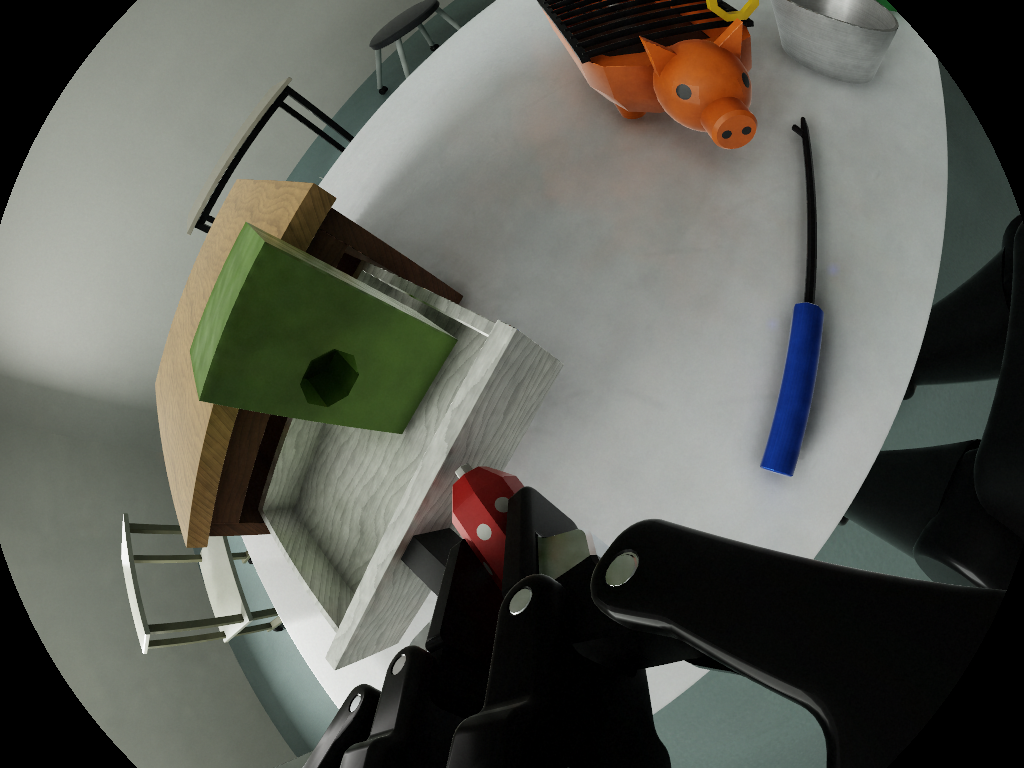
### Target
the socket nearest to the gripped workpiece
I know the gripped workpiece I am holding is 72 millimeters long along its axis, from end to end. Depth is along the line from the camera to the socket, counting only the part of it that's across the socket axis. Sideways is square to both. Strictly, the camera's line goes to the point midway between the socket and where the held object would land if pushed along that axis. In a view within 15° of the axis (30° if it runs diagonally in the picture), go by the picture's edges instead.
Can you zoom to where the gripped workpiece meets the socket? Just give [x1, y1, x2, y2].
[150, 240, 530, 620]
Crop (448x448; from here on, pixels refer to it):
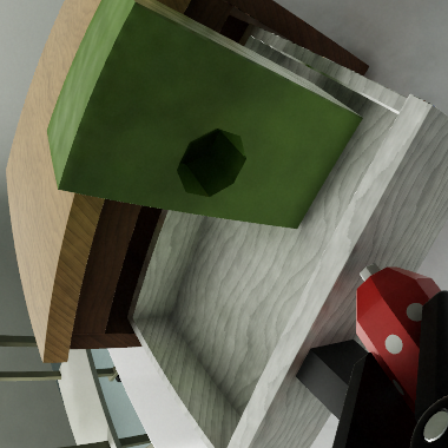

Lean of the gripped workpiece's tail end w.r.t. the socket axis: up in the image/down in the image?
Down

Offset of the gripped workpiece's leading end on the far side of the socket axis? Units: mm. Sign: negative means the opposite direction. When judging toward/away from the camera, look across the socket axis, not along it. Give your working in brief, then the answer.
Leading end at (368, 269), socket at (212, 164)
Gap along the axis ≈ 55.5 mm
Pushed straight in, it lands at (259, 163)
Its miss has a component of 31.4 px farther from the camera
Scale that way ≈ 2.29 px/mm
Offset = 31.4 / 2.29 = 13.7 mm
=> 13.7
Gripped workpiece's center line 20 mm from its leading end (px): (411, 331)
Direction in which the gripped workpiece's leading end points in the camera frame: [-0.58, -0.68, 0.45]
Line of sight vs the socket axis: 40°
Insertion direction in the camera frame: [-0.72, -0.51, 0.47]
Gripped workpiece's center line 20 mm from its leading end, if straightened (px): (423, 318)
